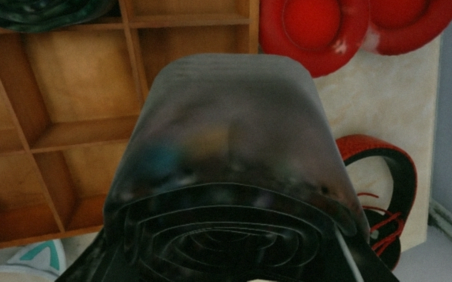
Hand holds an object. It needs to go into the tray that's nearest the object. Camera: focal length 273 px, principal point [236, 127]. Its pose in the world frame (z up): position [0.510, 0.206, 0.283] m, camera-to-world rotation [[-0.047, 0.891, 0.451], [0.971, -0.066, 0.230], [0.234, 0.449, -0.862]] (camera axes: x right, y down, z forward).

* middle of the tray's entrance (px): [196, 82]
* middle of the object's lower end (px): [232, 123]
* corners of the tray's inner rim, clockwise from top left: [129, 28], [249, 23], [248, 124], [148, 136]
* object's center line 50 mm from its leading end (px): [232, 210]
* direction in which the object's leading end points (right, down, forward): [0.00, -0.69, 0.72]
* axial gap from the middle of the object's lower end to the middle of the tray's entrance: 74.4 mm
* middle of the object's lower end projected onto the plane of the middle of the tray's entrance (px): [210, 81]
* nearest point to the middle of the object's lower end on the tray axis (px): [212, 126]
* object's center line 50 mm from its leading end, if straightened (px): [263, 182]

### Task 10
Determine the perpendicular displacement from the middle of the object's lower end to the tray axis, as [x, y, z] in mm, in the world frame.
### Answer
[0.9, -10.7, 0.0]

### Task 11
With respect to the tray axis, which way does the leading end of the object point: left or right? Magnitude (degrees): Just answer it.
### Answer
right, 17.6 degrees

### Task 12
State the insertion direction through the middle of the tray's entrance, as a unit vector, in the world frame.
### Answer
[0.00, 0.00, -1.00]

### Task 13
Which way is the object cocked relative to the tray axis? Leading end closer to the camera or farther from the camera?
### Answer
closer

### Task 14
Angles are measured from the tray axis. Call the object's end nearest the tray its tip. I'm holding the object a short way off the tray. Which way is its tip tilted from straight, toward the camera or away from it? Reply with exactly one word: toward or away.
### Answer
toward

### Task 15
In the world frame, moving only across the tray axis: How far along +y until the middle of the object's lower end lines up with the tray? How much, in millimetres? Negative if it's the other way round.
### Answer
-10.7
